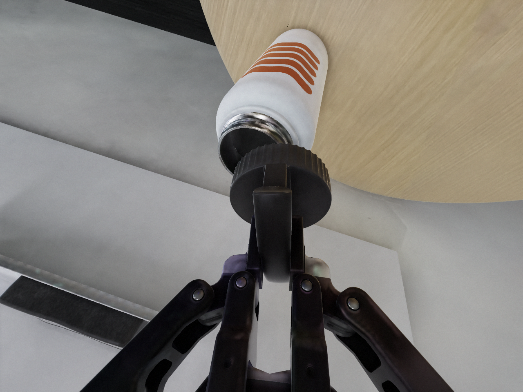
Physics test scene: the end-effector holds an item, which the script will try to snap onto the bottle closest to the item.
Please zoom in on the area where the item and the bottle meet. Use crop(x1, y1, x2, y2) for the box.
crop(140, 50, 380, 290)
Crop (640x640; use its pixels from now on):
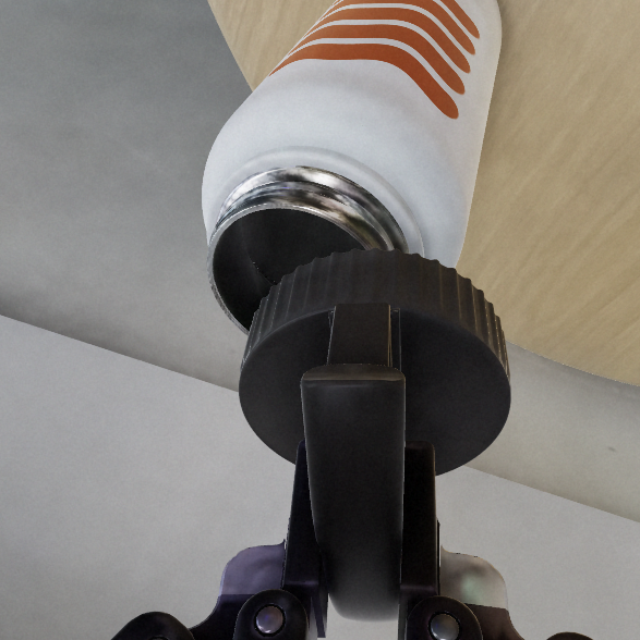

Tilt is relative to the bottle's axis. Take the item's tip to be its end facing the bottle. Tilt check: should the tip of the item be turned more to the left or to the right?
right
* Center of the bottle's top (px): (296, 292)
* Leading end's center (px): (374, 353)
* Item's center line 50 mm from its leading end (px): (366, 513)
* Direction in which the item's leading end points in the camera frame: [0.09, -0.74, 0.67]
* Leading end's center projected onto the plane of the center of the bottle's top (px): (385, 316)
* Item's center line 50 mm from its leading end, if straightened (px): (327, 507)
